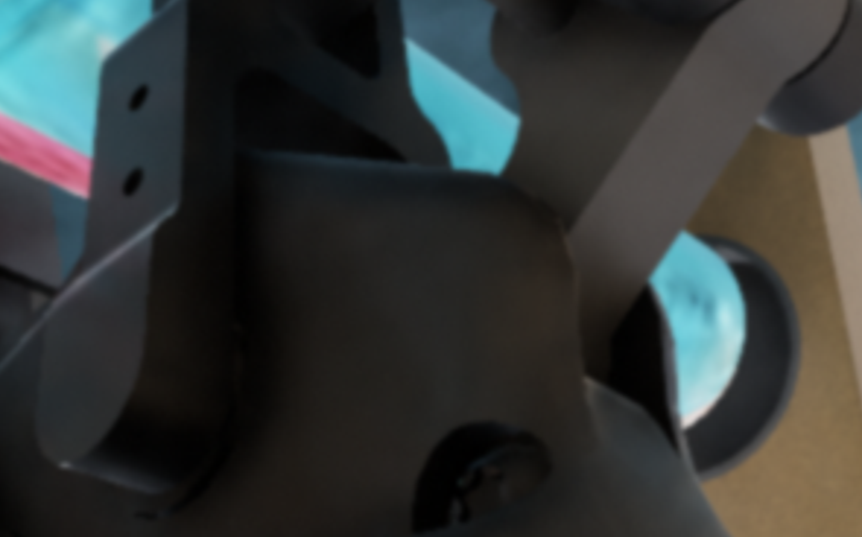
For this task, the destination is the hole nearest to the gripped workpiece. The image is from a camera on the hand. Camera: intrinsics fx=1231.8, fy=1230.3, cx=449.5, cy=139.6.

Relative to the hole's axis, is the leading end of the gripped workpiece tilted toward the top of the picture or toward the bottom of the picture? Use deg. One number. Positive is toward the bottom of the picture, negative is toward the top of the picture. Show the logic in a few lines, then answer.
Leading end at [650, 341]
50 mm back along its center line: [498, 254]
If it were straight, that would be at [491, 272]
The difference has a component of 19.3 px toward the top of the picture
At about 5.52 px/mm, that's 19.3 / 5.52 = 3.5 mm
Its tail end leans asin(3.5 / 50) = 4° that way, so its leading end points toward the bottom of the picture
Answer: 4
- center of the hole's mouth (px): [679, 356]
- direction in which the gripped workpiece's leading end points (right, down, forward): [0.65, 0.42, 0.63]
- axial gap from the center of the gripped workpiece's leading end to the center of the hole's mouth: 11.9 mm
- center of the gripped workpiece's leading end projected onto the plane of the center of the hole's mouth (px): [682, 355]
